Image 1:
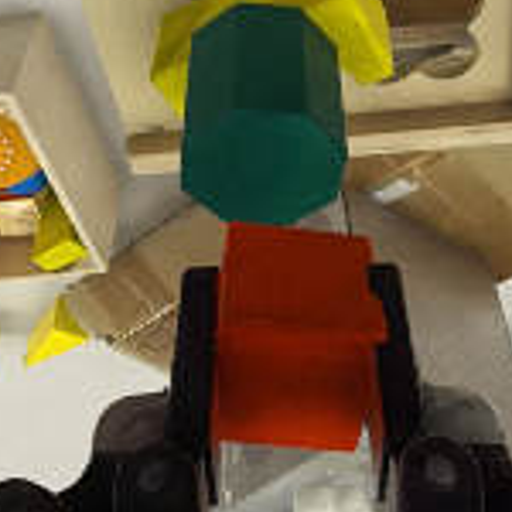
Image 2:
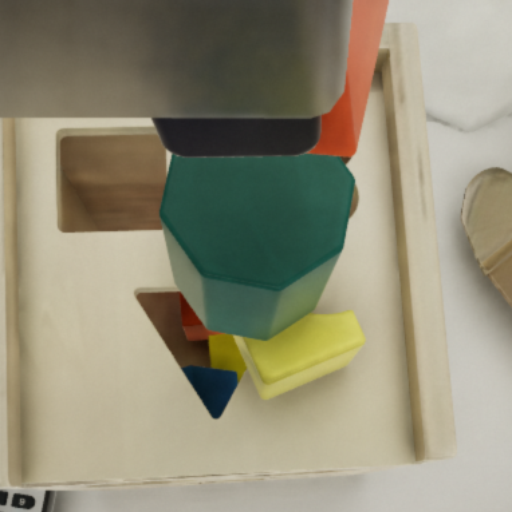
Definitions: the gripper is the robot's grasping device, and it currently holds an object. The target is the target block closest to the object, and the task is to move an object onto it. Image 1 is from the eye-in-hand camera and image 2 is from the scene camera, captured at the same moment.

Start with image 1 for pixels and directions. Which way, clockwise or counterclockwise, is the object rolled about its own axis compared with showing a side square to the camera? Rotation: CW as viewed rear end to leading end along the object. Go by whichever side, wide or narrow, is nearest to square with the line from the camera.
Clockwise
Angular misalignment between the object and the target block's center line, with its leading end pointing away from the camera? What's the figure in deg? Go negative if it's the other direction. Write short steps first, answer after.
Leading end at (288,284)
20 mm back along its center line: (291,356)
If it were straight, that would be at (289,372)
The difference has a component of 13.4 px closer to the camera
At about 2.81 px/mm, that's 13.4 / 2.81 = 4.8 mm
Its rear end leans asin(4.8 / 20) = 14° that way, so its leading end points farther from the camera
=> 14
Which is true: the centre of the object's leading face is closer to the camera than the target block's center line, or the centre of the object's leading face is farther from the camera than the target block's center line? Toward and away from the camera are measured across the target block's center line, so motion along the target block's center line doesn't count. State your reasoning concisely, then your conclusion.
Image 1: leading end at (288,284), target block at (262,173)
Image 2: leading end at (279,67), target block at (257,194)
Let g be the gap along the axis, d the offset away from image 1's camera, and s the offset to the right in image 1
s ≈ 6.0 mm
In image 1 it looks 22.7 mm out along the axis: 0.73 g + 0.69 d - 0.02 s = 22.7
In image 2 it looks 2.6 mm across the axis (right is positive): 1.0 d + 0.04 s = 2.6
Solving: g = 29.0 mm, d = 2.4 mm
=> Farther
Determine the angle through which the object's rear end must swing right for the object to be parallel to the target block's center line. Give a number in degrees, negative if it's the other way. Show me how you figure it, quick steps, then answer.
Leading end at (288,284)
20 mm back along its center line: (291,356)
If it were straight, that would be at (289,372)
The difference has a component of 1.7 px right
At about 5.36 px/mm, that's 1.7 / 5.36 = 0.3 mm
Its rear end leans asin(0.3 / 20) = 1° that way, so its leading end points left
=> -1
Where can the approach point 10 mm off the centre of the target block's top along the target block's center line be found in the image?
(261,206)
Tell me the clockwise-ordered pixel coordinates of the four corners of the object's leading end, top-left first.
(228,218), (371,234), (343,344), (212,331)
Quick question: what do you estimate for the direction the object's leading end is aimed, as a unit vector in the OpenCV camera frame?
[-0.01, -0.50, 0.86]
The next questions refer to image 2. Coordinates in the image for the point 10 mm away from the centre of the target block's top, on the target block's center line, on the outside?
(258,167)
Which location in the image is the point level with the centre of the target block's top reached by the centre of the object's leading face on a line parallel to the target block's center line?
(271,167)
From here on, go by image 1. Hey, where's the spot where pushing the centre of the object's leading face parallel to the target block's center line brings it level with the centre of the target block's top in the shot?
(288,180)
